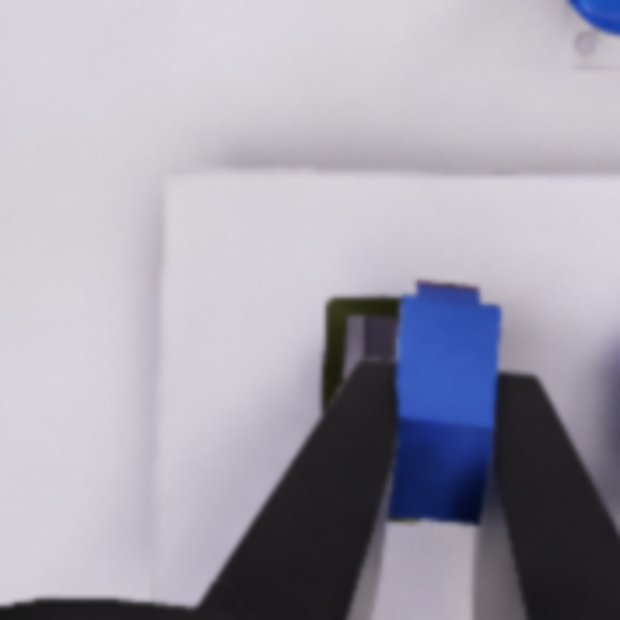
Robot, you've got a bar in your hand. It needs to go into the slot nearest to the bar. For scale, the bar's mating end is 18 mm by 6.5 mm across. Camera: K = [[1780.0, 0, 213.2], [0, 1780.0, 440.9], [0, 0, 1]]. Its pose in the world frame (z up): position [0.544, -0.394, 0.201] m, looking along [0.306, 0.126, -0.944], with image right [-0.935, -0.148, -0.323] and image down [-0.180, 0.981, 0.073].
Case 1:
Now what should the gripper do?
Swing the bar's rear end 11 degrees to the left and 19 degrees toward the top of the picture, pivoting on its leading end. Roll it 5 degrees anticlockwise, as seen from its rear end. Move the bar 7.7 mm to the left and 4.6 mm toward the bottom of the picture. Then push it straight in.

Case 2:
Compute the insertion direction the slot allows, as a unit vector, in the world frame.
[0.00, 0.00, -1.00]

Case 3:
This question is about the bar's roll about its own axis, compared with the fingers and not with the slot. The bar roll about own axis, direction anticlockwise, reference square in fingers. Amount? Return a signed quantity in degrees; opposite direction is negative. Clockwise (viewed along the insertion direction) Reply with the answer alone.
0

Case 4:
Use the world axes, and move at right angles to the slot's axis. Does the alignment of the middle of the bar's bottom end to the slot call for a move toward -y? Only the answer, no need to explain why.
no

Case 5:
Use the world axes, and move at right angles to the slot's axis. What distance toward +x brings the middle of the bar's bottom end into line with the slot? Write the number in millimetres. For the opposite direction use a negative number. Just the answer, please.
6.8

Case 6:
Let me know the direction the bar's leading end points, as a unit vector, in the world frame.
[0.24, -0.29, -0.93]
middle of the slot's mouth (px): [374, 407]
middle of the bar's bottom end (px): [438, 366]
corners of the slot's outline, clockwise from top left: [344, 314], [413, 317], [404, 500], [336, 495]
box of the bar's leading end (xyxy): [399, 280, 479, 448]
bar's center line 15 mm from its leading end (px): [439, 422]
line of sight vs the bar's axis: 21 degrees
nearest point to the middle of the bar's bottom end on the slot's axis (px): [365, 409]
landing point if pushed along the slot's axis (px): [446, 364]
